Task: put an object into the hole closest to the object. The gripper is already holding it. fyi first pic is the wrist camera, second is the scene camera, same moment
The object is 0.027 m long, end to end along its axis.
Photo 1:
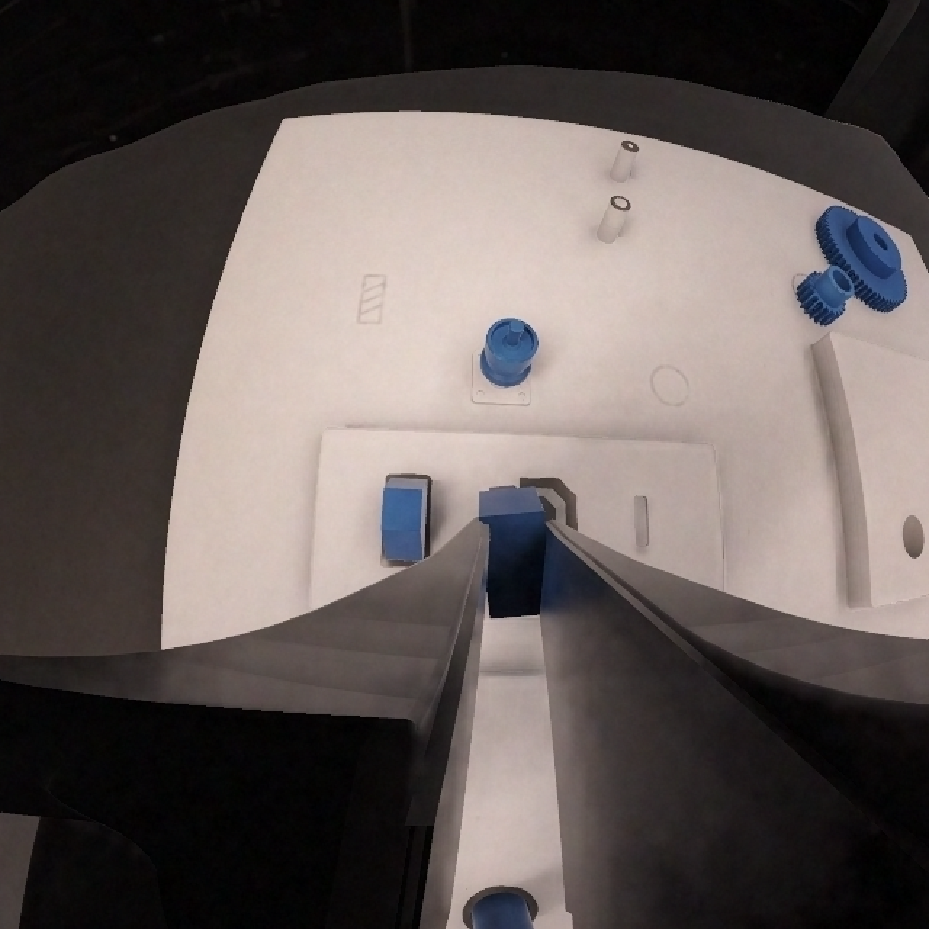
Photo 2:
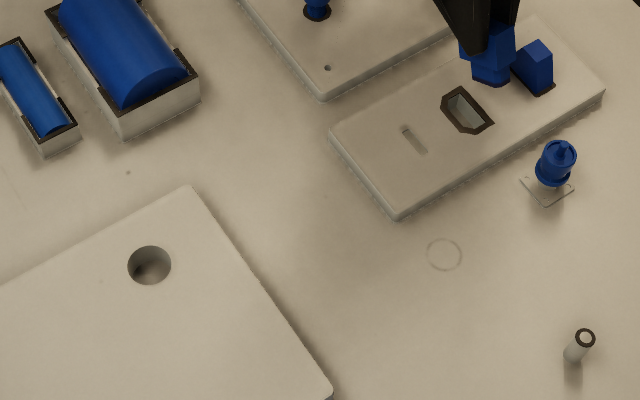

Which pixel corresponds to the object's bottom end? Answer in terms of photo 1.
(509, 519)

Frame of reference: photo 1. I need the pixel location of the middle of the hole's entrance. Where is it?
(548, 521)

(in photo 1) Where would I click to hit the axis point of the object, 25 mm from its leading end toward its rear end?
(515, 564)

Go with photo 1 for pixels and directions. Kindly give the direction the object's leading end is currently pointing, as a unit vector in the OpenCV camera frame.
[0.04, -0.22, 0.97]

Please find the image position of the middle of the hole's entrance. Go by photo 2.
(464, 112)

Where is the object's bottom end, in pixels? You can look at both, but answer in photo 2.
(489, 80)

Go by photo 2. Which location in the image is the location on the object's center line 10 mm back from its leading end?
(487, 59)

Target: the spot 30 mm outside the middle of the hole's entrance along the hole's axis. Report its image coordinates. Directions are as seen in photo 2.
(476, 71)

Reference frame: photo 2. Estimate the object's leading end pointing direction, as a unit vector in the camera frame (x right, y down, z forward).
[0.17, 0.80, 0.58]

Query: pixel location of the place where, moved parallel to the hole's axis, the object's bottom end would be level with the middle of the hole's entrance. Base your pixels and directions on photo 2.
(484, 96)

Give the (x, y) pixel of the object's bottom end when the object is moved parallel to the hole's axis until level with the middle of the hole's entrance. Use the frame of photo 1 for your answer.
(502, 526)

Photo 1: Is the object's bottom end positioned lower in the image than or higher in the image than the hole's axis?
lower

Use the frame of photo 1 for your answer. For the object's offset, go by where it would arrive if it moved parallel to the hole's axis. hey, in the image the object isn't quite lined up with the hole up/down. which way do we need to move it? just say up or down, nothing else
up

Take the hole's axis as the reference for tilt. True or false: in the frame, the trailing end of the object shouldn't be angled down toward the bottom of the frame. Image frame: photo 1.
True

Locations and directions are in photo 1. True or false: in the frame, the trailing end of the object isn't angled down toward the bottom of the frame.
False

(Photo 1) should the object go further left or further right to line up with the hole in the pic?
further right

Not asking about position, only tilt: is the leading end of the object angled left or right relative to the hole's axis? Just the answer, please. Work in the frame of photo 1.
right

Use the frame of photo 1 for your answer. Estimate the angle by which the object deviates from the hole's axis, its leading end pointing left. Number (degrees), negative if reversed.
-5
